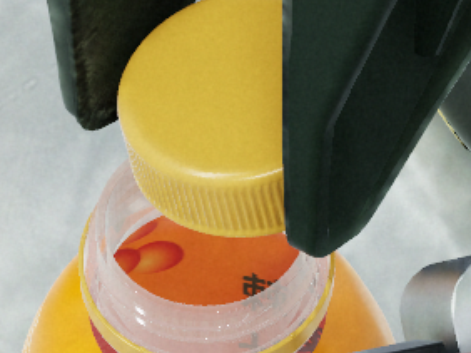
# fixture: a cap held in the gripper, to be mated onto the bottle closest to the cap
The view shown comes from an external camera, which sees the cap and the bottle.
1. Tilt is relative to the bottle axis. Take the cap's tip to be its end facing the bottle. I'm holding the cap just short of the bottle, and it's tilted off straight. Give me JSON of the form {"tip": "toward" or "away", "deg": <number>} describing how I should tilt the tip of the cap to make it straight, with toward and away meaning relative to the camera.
{"tip": "away", "deg": 6}
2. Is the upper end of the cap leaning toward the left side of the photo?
Yes
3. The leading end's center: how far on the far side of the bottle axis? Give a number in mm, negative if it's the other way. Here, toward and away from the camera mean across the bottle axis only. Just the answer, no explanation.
7
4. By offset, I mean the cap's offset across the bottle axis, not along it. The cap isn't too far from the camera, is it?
Yes, it is.
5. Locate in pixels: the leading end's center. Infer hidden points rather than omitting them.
(259, 135)
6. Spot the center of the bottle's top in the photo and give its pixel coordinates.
(205, 219)
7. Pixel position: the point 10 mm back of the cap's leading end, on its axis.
(247, 92)
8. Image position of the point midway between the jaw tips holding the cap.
(255, 147)
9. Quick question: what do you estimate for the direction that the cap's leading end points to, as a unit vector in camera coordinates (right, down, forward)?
[0.22, 0.65, 0.73]
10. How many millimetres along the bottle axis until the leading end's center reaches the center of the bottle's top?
13 mm
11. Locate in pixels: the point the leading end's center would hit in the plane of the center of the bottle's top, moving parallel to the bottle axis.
(259, 182)
